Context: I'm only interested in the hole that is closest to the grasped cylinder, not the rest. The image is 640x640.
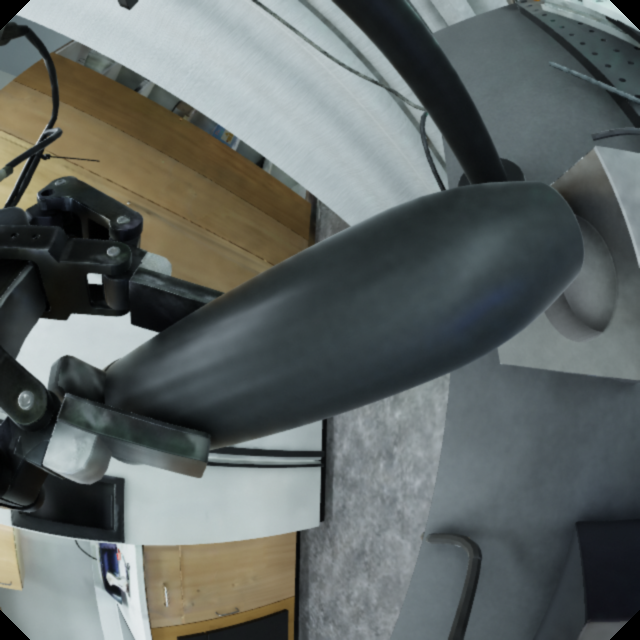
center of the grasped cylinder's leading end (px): [554, 229]
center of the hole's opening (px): [569, 278]
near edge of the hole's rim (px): [616, 275]
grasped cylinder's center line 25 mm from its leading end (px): [471, 267]
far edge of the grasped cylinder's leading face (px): [533, 234]
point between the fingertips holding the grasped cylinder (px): [223, 383]
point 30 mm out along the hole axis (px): [476, 300]
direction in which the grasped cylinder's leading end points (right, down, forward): [0.88, -0.39, -0.28]
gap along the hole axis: 4.7 mm
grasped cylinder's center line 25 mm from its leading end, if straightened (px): [471, 241]
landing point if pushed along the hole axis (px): [566, 227]
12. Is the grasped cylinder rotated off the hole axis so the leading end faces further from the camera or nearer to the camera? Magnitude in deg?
11.2 degrees nearer
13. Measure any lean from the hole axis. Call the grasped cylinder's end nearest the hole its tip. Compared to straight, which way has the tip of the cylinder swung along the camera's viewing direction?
Toward the camera
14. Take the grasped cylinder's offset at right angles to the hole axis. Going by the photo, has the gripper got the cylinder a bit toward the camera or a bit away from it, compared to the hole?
A bit toward the camera, 3.1 mm.
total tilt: 16.5 degrees
